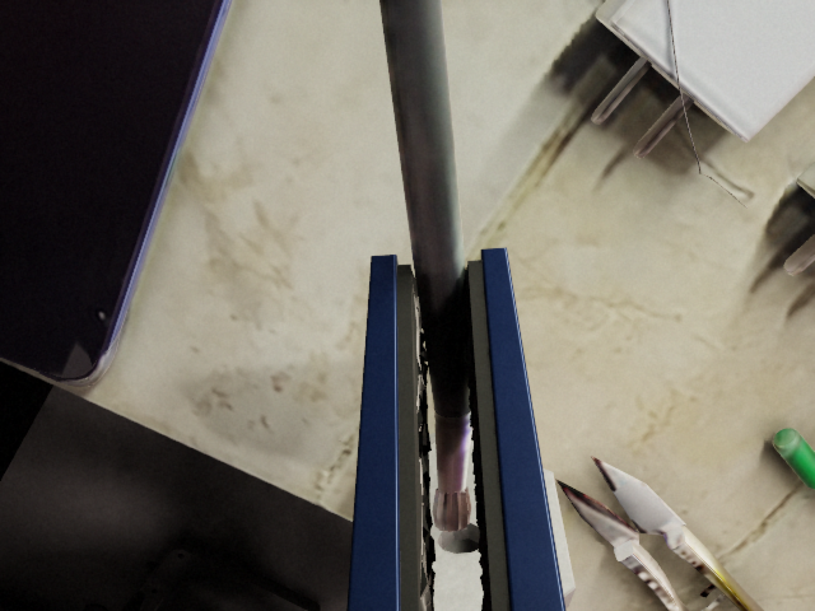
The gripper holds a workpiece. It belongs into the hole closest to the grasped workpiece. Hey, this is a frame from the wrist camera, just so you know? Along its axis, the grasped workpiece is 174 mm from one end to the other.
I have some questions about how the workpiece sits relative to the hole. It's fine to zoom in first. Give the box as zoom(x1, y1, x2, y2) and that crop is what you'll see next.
zoom(370, 471, 510, 611)
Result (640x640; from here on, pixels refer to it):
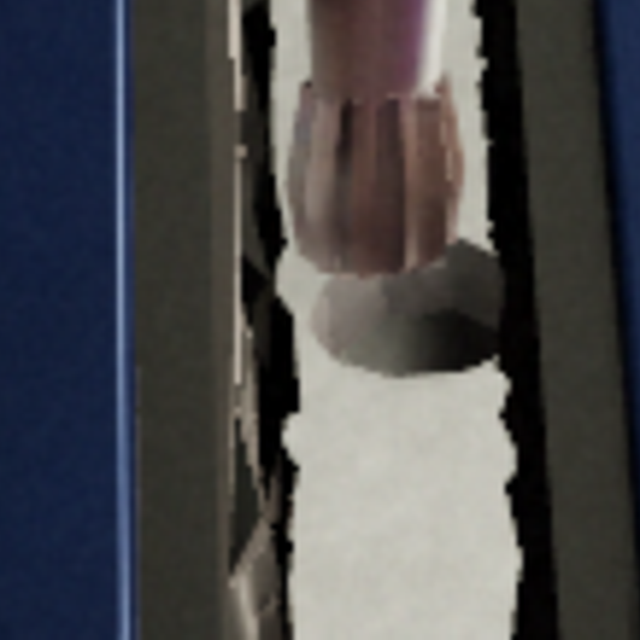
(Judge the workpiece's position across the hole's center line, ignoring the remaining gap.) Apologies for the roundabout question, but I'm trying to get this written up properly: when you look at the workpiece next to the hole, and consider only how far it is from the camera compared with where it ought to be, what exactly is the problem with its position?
It's too close to the camera
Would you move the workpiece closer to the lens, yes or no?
No
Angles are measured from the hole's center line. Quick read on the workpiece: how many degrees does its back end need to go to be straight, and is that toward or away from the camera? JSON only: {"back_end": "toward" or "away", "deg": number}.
{"back_end": "toward", "deg": 10}
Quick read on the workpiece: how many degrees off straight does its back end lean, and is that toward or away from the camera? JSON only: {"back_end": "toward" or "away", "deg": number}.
{"back_end": "away", "deg": 10}
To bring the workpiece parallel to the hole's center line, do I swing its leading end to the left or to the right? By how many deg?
Right, 1 degree
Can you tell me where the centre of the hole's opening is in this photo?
(423, 304)
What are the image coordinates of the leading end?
(377, 264)
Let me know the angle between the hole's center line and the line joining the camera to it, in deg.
17 degrees
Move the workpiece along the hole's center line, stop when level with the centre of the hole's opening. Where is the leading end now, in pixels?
(387, 344)
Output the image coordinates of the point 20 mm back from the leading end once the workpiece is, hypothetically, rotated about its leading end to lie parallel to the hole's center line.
(359, 116)
